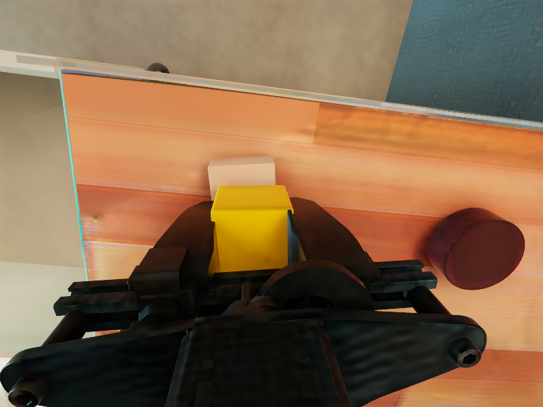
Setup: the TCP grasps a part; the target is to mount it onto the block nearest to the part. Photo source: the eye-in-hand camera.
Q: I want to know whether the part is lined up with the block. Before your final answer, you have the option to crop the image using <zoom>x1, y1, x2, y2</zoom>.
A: <zoom>160, 130, 320, 290</zoom>
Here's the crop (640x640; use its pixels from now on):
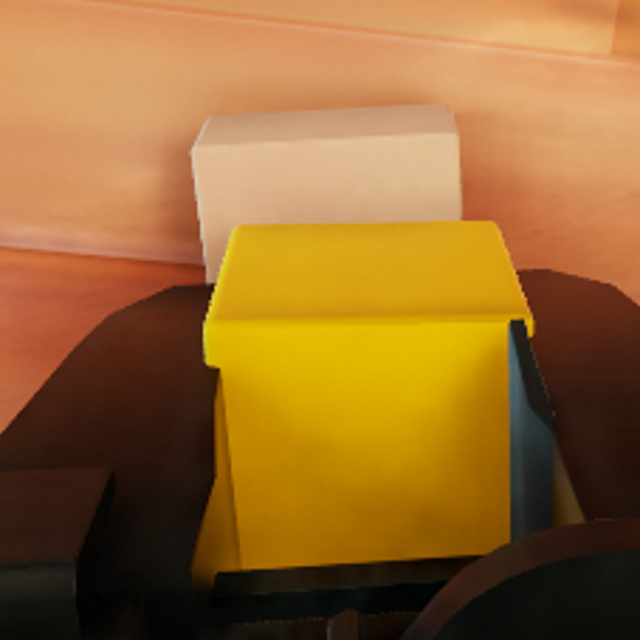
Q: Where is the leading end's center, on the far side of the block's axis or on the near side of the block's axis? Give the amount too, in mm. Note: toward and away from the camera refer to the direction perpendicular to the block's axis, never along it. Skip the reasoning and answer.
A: far side, 8.0 mm
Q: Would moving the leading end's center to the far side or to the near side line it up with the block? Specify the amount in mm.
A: near side, 8.0 mm
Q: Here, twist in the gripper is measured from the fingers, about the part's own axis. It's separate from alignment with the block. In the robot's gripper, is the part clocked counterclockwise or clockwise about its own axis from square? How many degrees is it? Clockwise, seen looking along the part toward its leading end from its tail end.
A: clockwise, 2.0°
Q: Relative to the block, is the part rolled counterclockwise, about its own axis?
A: no
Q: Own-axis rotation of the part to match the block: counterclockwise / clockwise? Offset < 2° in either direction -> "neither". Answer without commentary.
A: counterclockwise
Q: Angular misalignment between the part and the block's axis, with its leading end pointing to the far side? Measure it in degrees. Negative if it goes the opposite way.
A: 1.3
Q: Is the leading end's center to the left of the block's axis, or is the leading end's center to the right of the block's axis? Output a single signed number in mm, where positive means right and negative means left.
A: 4.0
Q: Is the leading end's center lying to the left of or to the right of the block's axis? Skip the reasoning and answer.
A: right
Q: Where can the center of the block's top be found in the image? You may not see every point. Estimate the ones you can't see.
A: [334, 266]
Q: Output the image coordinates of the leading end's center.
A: [368, 342]
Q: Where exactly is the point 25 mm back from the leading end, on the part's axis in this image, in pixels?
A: [371, 451]
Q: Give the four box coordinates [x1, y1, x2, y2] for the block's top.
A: [187, 131, 469, 390]
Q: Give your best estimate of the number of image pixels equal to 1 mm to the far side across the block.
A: 8.6
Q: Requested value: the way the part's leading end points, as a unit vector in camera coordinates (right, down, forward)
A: [-0.07, -0.36, 0.93]
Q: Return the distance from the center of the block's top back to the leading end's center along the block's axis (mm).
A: 2.0 mm
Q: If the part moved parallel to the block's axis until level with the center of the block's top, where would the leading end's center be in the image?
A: [368, 334]
